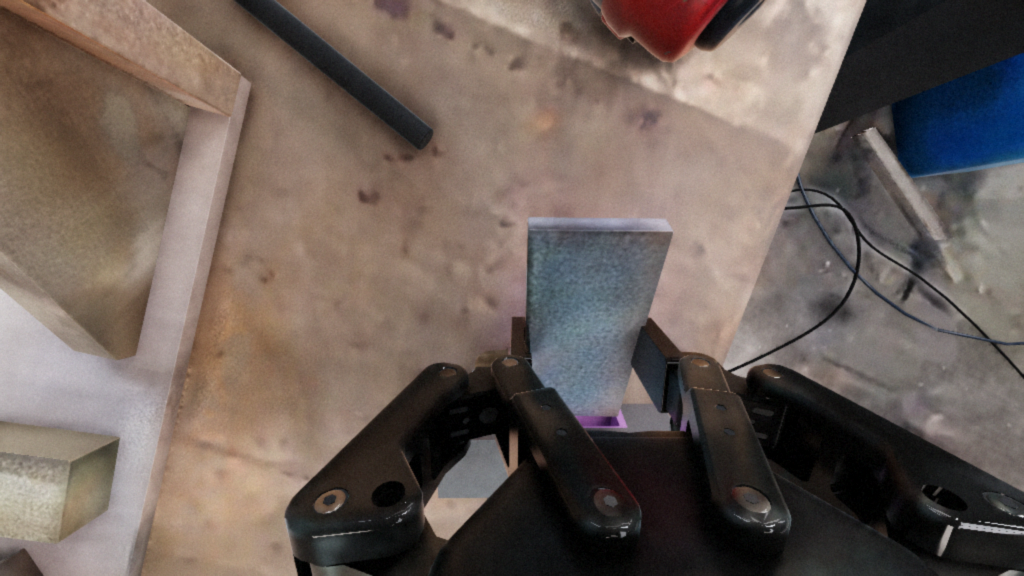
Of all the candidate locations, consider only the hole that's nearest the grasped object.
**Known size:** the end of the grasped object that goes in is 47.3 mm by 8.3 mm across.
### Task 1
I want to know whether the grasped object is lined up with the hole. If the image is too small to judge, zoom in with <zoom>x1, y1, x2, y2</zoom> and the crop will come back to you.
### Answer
<zoom>380, 180, 720, 520</zoom>
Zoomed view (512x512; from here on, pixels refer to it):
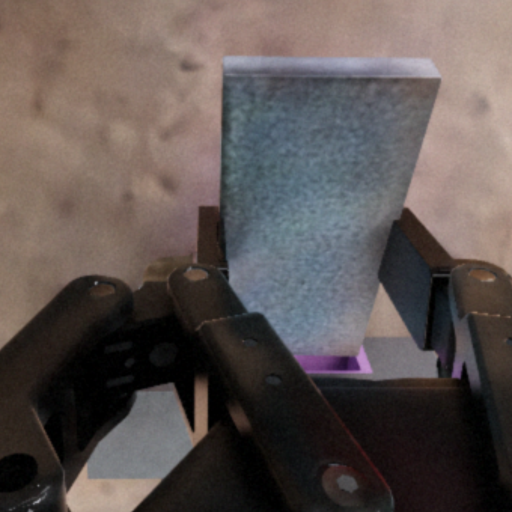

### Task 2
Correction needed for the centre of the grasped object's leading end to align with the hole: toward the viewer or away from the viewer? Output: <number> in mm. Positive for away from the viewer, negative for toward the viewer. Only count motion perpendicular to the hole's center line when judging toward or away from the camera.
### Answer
0.2

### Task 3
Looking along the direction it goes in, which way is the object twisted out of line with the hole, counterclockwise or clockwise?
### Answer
It's twisted 2° clockwise out of line.

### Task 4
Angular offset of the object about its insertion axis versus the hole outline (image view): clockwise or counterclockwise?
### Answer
clockwise

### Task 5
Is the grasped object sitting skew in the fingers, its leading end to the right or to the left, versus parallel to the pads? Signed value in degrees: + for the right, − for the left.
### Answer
0

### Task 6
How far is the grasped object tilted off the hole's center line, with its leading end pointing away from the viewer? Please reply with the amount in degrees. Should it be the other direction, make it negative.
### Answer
13

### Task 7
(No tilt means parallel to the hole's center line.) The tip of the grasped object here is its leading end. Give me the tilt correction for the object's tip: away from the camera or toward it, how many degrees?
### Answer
Toward the camera, 13°
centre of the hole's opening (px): (284, 358)
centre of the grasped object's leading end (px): (286, 345)
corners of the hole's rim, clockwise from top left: (210, 346), (352, 346), (361, 371), (212, 371)
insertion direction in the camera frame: [-0.05, 0.89, 0.46]
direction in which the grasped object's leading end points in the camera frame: [0.00, 0.76, 0.65]
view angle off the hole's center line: 45°
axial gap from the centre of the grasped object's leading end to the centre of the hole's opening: 6.0 mm
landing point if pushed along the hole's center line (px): (284, 358)
